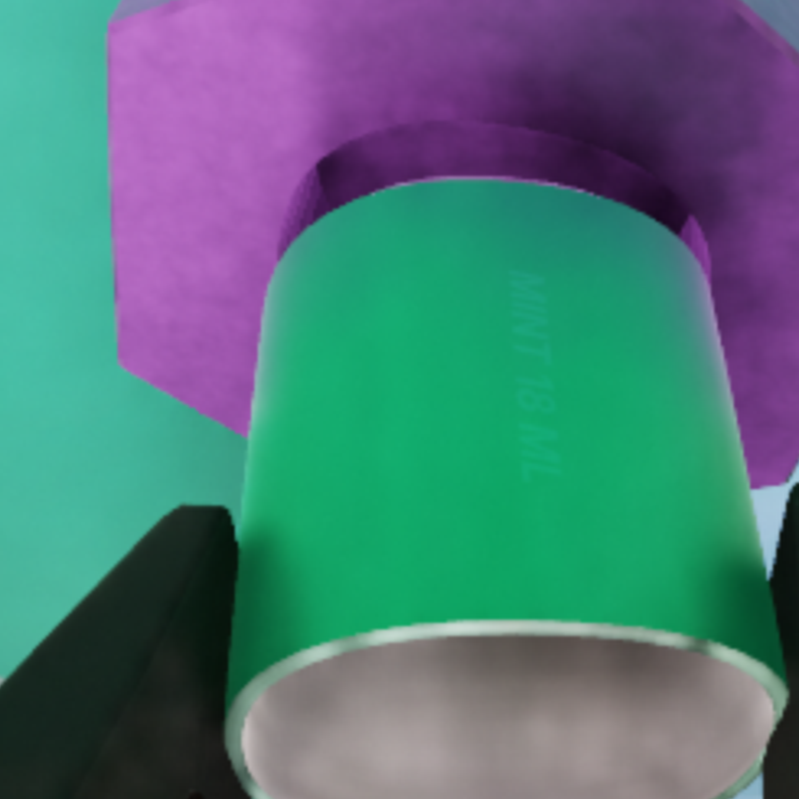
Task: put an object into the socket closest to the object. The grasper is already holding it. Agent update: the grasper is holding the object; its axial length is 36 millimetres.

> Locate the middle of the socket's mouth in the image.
(490, 286)

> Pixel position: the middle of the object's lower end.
(484, 295)

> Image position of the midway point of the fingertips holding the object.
(505, 576)

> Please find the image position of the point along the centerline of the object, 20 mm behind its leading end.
(495, 526)

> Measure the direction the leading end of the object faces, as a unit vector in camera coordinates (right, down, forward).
[-0.08, -0.77, 0.63]

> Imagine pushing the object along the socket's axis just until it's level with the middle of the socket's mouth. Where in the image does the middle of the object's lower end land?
(488, 269)

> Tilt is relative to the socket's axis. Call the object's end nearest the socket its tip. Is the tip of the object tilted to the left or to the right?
The tip is tilted to the left.

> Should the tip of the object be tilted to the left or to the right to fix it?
The tip should be tilted to the right.

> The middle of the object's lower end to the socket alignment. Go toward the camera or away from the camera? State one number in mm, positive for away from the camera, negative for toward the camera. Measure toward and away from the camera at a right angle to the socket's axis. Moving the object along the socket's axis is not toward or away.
2

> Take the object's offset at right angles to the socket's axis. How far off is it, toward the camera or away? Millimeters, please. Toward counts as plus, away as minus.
+2 mm

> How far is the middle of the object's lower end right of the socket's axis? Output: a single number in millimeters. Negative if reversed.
0
